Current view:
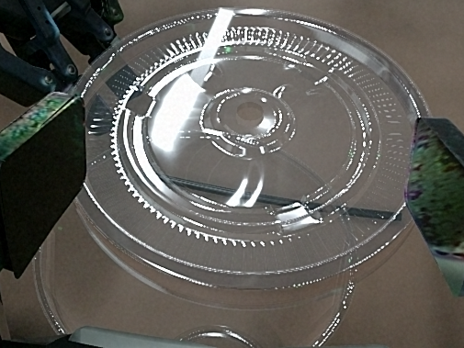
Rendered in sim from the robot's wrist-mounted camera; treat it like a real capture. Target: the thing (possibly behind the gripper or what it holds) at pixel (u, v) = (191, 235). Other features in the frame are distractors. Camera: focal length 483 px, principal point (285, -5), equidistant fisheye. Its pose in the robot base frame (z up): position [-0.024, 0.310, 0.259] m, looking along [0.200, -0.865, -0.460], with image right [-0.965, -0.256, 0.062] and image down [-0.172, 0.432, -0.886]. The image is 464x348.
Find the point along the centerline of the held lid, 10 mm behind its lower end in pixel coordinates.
(249, 114)
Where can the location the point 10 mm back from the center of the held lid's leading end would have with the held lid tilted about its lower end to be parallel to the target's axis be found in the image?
(249, 112)
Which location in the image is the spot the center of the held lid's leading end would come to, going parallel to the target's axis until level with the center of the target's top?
(247, 197)
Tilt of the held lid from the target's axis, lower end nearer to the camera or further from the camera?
Further
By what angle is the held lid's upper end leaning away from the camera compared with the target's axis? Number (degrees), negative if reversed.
-4
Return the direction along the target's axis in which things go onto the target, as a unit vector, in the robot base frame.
[0.00, 0.00, -1.00]
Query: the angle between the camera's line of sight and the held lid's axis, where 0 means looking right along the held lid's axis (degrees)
41 deg
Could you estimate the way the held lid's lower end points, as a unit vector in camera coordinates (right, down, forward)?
[-0.08, 0.85, 0.52]
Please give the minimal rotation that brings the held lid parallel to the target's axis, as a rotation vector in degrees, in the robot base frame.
[4, 2, 0]
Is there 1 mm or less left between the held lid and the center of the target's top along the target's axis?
No
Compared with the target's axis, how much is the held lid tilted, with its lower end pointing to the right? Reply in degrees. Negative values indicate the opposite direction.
0
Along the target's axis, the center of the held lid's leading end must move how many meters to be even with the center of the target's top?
0.0260 m
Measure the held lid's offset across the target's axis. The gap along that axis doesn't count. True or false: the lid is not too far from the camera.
False
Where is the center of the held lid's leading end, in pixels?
(248, 139)
